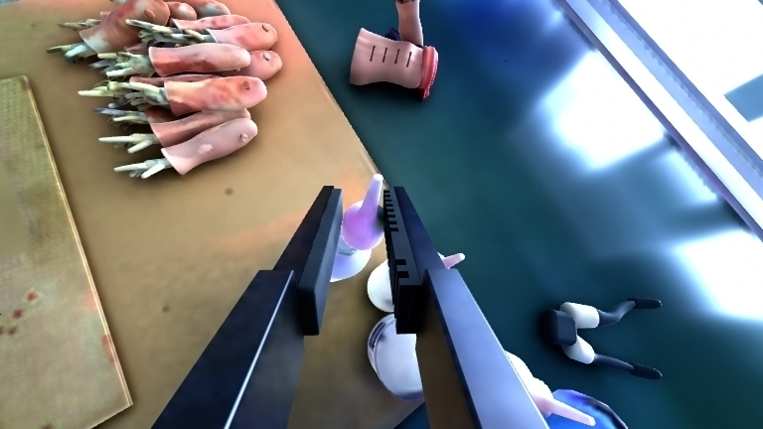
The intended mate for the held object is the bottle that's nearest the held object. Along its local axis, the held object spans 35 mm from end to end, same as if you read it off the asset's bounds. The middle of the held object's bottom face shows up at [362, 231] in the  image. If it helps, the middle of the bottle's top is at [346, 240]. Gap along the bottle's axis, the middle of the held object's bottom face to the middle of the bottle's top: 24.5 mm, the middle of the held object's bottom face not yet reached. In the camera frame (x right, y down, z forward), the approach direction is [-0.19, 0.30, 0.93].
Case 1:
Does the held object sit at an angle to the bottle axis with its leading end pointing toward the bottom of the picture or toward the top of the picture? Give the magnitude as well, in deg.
13 degrees down

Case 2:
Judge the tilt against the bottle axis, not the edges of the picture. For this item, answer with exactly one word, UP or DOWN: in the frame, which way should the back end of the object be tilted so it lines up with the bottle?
DOWN
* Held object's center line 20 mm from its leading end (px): [369, 204]

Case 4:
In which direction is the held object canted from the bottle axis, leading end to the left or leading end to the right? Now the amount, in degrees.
1 degree right
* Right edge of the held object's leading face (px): [383, 232]

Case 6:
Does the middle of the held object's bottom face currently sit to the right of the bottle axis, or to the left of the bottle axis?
Right

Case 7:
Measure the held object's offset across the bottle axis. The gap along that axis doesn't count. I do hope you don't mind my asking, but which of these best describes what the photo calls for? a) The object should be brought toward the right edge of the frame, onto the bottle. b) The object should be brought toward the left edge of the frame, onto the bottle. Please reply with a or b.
b

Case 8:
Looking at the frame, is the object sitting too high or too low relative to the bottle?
Too low

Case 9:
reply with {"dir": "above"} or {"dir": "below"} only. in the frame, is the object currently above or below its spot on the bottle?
{"dir": "below"}
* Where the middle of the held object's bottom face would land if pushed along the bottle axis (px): [355, 243]
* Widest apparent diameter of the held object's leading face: 42 px
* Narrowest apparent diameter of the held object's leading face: 38 px
